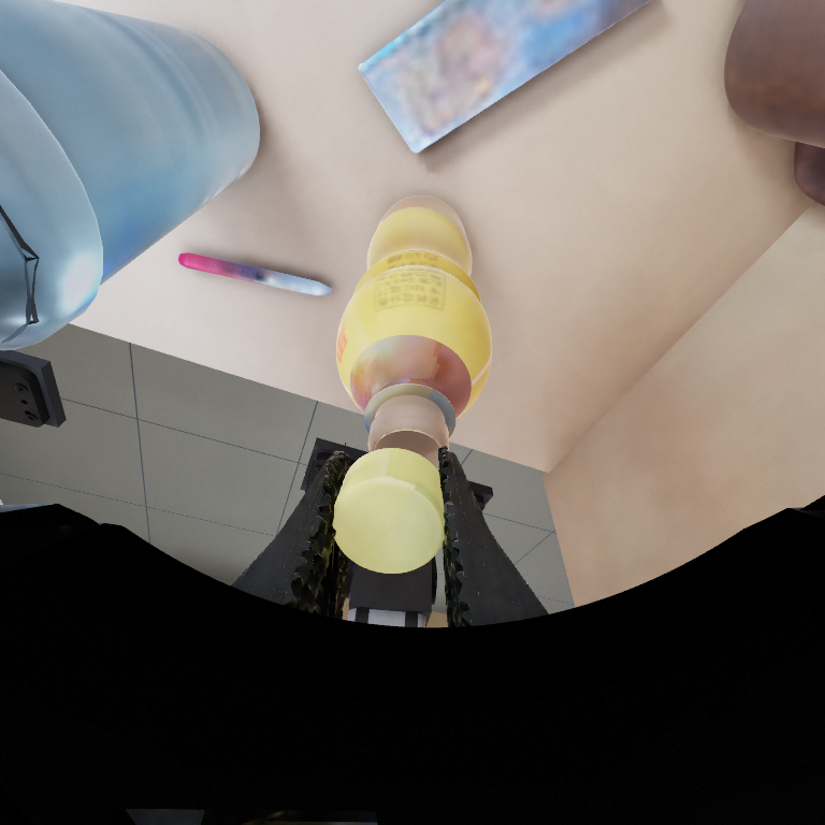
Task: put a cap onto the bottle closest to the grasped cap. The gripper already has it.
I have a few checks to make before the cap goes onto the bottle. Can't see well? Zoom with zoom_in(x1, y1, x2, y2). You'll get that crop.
zoom_in(260, 370, 480, 590)
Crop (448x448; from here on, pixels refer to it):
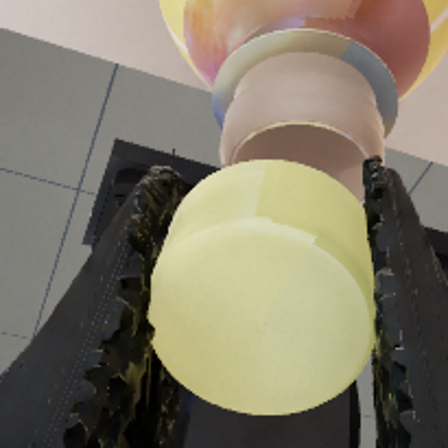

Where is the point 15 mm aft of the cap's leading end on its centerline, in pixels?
(260, 318)

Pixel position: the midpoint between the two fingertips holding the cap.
(273, 188)

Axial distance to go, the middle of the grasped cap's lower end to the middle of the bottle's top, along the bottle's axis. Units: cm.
1.7 cm

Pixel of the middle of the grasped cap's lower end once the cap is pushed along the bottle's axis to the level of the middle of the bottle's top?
(280, 168)

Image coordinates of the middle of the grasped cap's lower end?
(273, 253)

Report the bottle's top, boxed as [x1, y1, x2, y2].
[223, 116, 378, 222]

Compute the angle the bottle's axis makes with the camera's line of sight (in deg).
47.5°

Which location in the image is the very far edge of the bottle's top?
(296, 222)

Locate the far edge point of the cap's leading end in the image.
(265, 340)

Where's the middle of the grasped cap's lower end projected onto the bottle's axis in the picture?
(295, 258)

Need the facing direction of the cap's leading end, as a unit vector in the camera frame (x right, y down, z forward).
[0.06, -0.35, 0.93]

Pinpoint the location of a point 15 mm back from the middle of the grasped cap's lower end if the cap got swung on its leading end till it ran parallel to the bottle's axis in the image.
(265, 347)

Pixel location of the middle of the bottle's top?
(300, 173)

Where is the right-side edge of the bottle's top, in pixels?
(378, 178)

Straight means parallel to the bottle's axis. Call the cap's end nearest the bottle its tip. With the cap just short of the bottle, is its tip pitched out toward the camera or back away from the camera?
Back away from the camera

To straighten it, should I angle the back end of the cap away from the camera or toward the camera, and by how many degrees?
Away from the camera, 20.5 degrees
